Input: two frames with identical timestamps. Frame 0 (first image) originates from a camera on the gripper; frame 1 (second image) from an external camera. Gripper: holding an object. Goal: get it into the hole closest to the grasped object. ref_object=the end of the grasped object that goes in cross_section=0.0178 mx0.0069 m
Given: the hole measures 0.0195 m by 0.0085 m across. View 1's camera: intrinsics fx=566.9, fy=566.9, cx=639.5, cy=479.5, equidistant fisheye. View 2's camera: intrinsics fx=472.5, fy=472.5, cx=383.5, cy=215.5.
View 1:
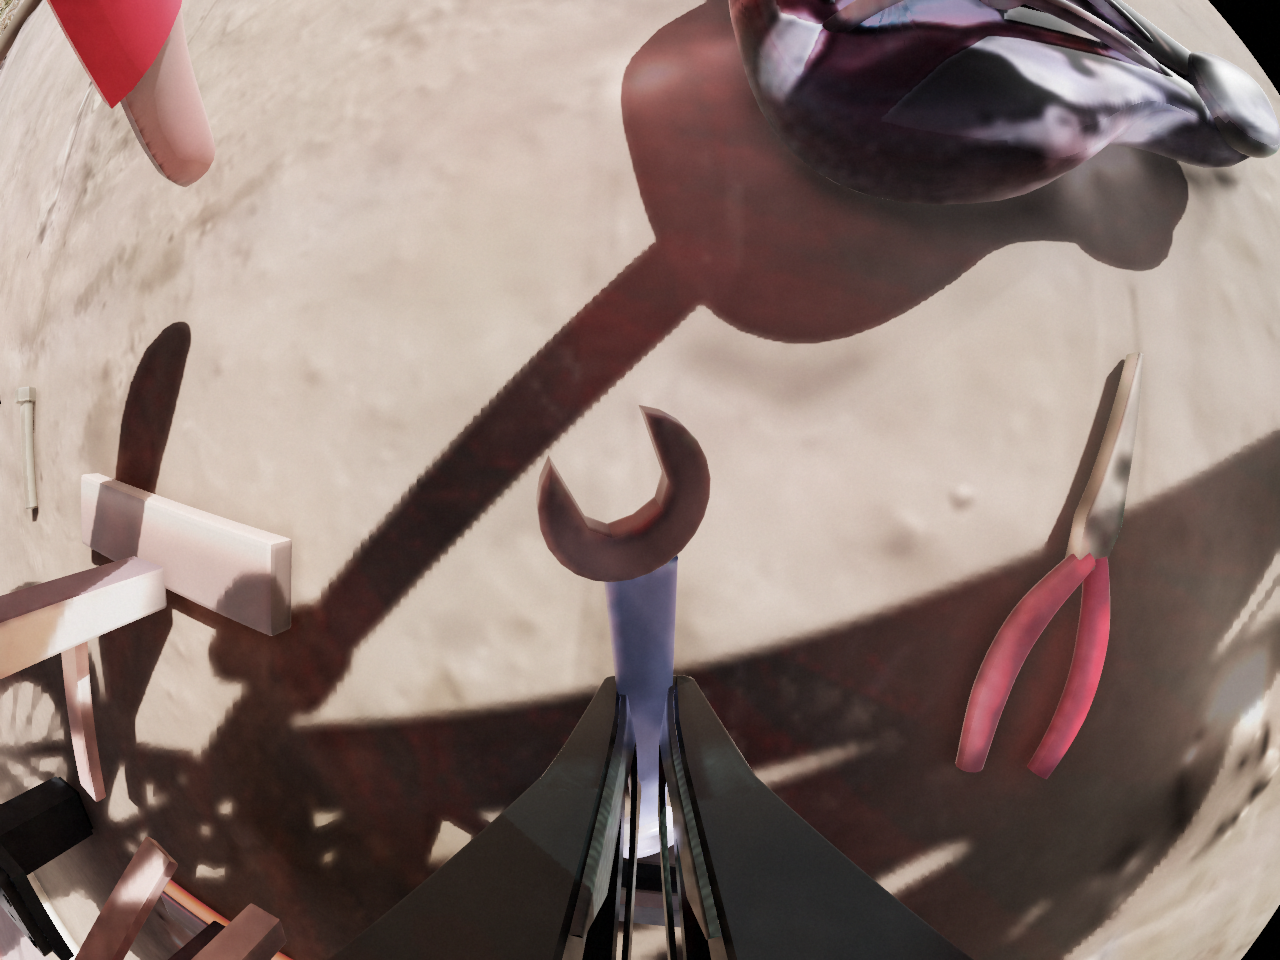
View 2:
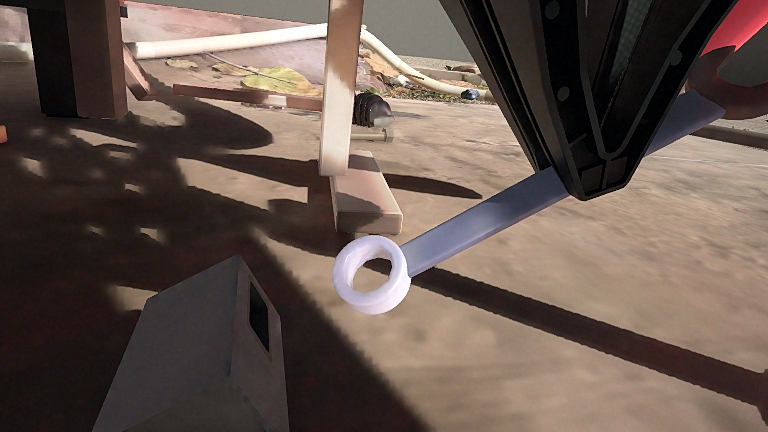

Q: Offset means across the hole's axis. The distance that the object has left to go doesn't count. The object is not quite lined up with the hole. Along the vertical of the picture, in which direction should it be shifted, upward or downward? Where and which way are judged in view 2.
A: Upward
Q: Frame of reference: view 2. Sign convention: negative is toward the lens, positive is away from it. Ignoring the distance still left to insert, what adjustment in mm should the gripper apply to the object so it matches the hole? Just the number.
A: -2.7
